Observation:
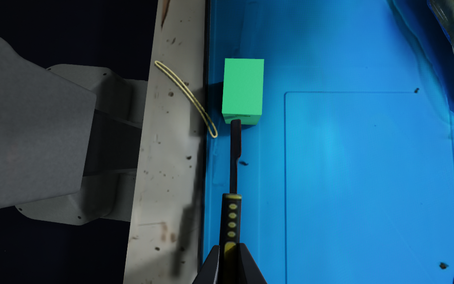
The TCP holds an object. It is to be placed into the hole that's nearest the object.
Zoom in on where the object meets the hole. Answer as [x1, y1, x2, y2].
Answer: [190, 90, 290, 190]
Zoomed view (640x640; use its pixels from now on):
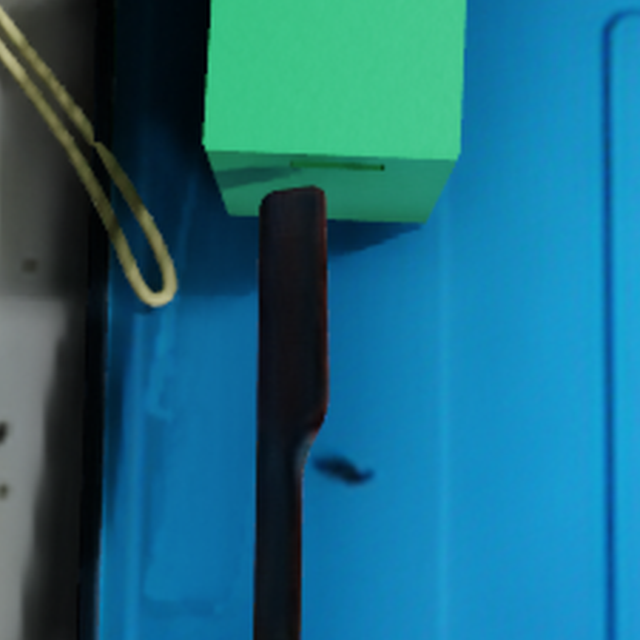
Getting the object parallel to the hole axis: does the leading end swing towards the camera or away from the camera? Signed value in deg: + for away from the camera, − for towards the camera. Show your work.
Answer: If it were straight, the object would be seen about 78° from end-on
It's seen about 70° from end-on
Its tail end leans 78 - 70 = 8° towards the camera, so its leading end points away from the camera
So: -8
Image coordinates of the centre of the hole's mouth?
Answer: (337, 165)
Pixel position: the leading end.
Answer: (295, 185)
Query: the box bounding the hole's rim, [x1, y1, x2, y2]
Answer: [289, 160, 385, 170]
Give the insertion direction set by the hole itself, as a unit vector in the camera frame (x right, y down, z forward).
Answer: [0.06, -0.99, 0.10]
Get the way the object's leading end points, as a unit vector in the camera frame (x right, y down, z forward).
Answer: [0.06, -0.97, 0.22]
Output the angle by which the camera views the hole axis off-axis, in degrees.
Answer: 77 degrees
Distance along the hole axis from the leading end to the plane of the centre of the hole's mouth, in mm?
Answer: 2.3 mm
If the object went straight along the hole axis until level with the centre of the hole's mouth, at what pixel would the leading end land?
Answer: (296, 162)
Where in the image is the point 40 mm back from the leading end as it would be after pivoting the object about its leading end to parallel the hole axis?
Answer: (272, 609)
